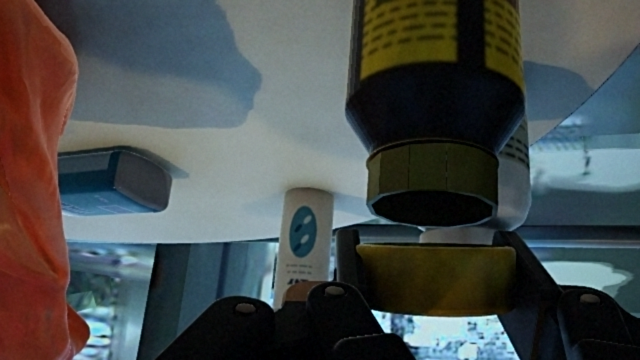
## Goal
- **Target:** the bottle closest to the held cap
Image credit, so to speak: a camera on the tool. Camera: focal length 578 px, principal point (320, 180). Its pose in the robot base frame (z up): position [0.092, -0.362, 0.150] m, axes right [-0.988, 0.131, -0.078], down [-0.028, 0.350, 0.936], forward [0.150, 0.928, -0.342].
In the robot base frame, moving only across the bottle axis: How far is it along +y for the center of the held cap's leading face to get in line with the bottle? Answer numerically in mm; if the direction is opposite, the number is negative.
3.5
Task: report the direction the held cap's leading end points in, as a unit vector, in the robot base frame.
[0.02, -0.27, -0.96]
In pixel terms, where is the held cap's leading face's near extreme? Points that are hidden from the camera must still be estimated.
(433, 246)
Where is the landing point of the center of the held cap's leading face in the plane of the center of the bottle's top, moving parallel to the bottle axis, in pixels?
(433, 207)
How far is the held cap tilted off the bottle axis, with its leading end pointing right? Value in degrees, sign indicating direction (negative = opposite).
-0.2
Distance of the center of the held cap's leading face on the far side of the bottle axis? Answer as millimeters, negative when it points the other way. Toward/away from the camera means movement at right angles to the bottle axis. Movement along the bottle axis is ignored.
-3.5
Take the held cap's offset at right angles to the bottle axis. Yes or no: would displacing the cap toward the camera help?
No
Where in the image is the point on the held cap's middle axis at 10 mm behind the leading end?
(432, 281)
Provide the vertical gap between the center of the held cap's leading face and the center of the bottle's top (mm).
10.3
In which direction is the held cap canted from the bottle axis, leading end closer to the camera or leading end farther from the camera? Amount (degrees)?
16.0 deg closer
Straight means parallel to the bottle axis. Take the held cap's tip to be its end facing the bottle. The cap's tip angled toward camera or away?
toward
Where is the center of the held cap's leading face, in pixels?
(432, 243)
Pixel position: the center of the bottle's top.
(431, 210)
